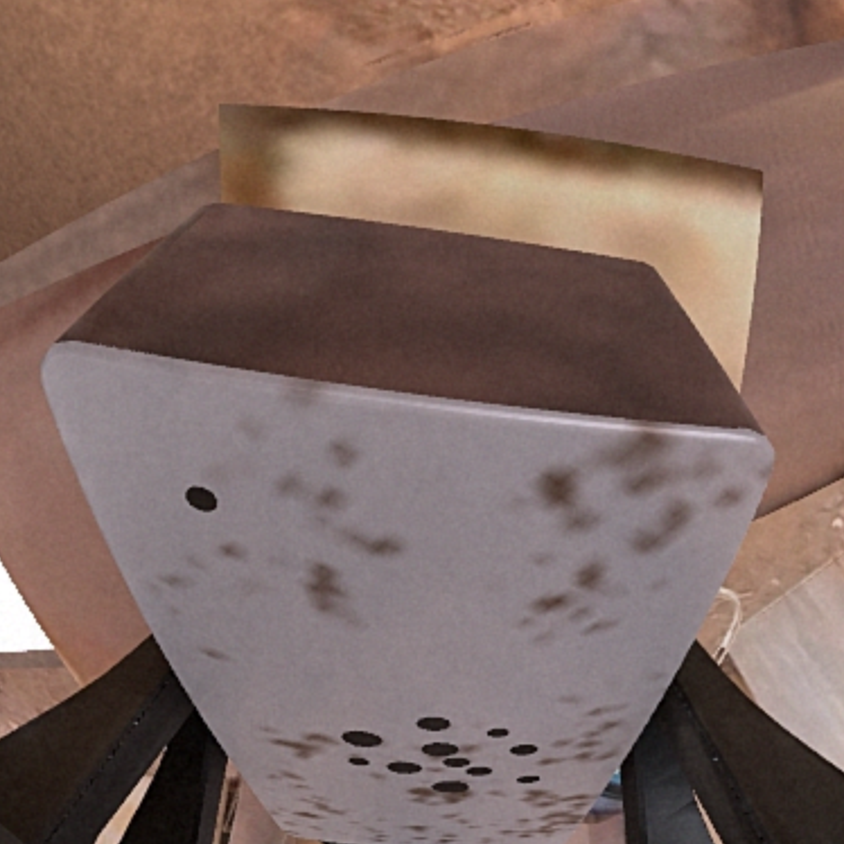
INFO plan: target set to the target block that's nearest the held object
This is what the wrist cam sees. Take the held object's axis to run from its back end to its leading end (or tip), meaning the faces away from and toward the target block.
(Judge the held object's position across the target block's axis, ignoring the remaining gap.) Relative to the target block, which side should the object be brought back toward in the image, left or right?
Right
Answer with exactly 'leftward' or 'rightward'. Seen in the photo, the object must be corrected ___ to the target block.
rightward
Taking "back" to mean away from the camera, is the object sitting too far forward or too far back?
too far back
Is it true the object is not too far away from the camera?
No
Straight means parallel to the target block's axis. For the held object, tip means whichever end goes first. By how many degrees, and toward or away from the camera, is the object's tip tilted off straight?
13 degrees, toward the camera.
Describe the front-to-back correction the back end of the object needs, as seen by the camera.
Leaning toward the camera
